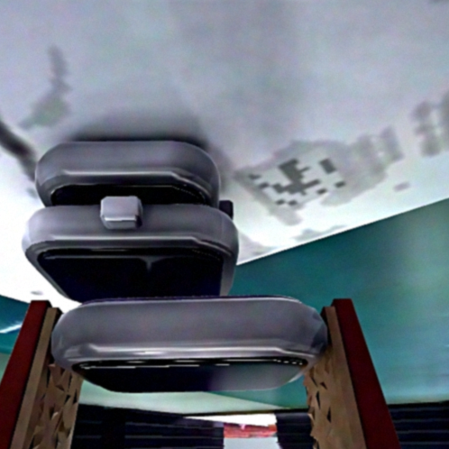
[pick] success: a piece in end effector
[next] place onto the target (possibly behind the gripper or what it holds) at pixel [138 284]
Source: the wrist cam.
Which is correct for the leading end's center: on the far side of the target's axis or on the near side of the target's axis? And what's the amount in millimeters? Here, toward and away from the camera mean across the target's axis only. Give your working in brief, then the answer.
Leading end at [191, 318], target at [138, 284]
Gap along the axis ≈ 13.7 mm
Pushed straight on, it lands at [191, 260]
Its miss has a component of 24.9 px to the near side
Scale that way ≈ 1.67 px/mm
Offset = 24.9 / 1.67 = 14.9 mm
Answer: 14.9 mm to the near side
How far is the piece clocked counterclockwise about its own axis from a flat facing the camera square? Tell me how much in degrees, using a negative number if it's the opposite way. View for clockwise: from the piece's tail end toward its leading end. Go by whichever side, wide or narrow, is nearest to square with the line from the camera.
2
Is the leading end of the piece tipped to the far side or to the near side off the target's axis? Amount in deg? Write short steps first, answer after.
Leading end at [191, 318]
10 mm back along its center line: [192, 362]
If it were straight, that would be at [191, 362]
The difference has a component of 0.1 px to the near side
At about 0.97 px/mm, that's 0.1 / 0.97 = 0.1 mm
Its tail end leans asin(0.1 / 10) = 1° that way, so its leading end points to the far side
Answer: 1 degree to the far side
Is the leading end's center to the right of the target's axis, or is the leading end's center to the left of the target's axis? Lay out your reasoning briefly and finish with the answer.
Leading end at [191, 318], target at [138, 284]
Gap along the axis ≈ 13.7 mm
Pushed straight on, it lands at [191, 260]
Its miss has a component of 52.3 px right
Scale that way ≈ 4.1 px/mm
Offset = 52.3 / 4.1 = 12.8 mm
Answer: Right
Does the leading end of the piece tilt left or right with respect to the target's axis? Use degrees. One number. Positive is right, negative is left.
0
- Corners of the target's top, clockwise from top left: [23, 252], [227, 250], [219, 306], [75, 307]
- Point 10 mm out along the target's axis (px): [137, 320]
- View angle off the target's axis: 68 degrees
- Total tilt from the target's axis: 1 degree
